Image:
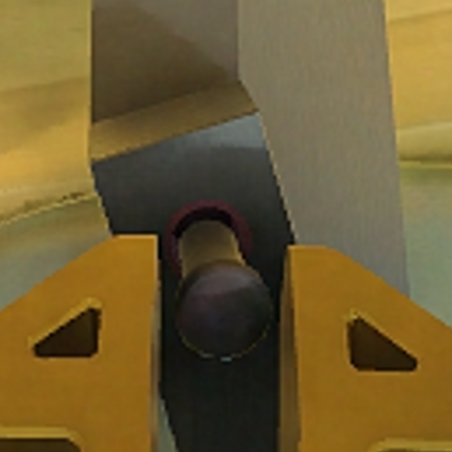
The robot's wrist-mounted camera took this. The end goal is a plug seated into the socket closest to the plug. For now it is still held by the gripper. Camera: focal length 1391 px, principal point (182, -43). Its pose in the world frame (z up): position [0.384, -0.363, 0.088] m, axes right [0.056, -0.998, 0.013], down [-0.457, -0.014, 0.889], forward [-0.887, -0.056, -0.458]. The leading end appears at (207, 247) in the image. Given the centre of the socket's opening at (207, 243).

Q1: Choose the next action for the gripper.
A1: It's lined up and straight, so slide it straight in.
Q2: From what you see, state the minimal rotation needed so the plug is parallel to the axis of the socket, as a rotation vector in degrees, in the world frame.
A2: [0, 1, 0]
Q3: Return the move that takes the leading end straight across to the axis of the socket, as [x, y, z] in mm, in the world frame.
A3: [-0.1, -0.2, 0.2]
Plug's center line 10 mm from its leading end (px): (216, 284)
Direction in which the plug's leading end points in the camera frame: [-0.06, -0.09, 0.99]
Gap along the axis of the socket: 0.20 cm
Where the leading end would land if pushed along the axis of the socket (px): (205, 240)
